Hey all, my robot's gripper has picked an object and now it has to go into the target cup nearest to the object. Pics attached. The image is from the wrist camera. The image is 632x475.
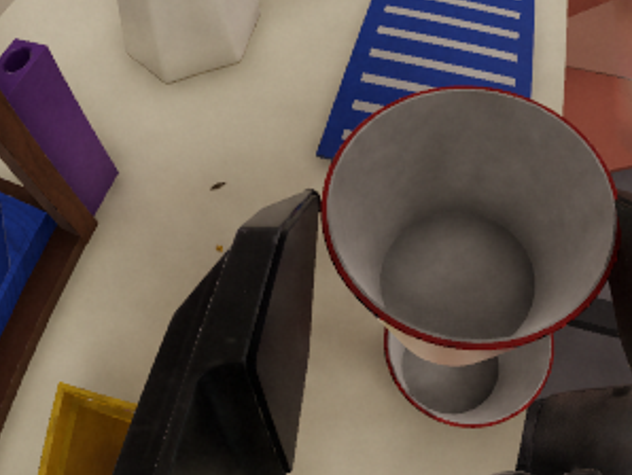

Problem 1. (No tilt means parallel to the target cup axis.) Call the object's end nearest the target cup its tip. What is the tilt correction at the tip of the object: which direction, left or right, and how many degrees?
Left, 6°

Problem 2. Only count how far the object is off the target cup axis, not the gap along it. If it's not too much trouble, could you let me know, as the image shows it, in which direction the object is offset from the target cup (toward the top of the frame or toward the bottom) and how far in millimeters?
Toward the top of the frame, 3.4 mm

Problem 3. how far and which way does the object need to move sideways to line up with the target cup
10.8 mm right

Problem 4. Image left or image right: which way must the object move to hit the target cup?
Image right

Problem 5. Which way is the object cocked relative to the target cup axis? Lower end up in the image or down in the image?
Down

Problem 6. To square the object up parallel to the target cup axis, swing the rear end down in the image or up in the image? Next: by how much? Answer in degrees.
Down, 2°
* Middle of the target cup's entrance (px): (471, 341)
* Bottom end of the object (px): (454, 299)
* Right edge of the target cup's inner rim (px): (549, 339)
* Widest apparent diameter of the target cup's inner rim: 161 px
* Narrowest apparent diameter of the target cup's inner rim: 153 px
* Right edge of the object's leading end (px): (522, 296)
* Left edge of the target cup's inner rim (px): (389, 341)
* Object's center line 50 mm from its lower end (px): (475, 198)
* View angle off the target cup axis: 19°
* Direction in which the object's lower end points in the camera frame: [0.03, 0.55, 0.84]
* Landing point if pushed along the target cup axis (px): (436, 331)
